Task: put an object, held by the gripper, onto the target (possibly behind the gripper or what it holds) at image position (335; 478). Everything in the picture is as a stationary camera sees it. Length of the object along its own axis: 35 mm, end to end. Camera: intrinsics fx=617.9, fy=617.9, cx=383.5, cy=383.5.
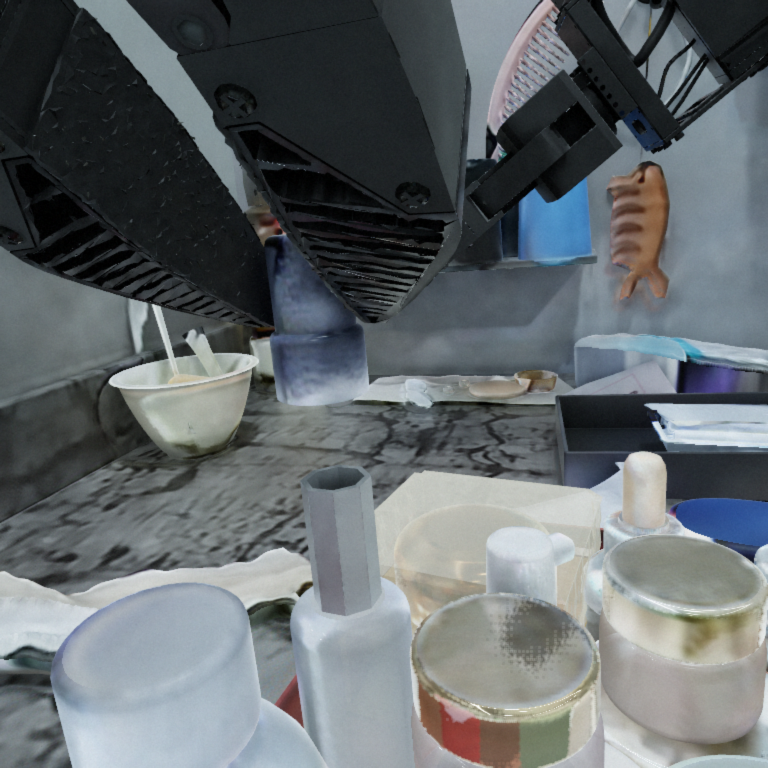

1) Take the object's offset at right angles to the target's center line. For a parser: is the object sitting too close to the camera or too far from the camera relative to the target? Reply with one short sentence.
It is too far from the camera.
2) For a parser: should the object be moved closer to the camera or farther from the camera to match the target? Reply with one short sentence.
It should be moved closer to the camera.
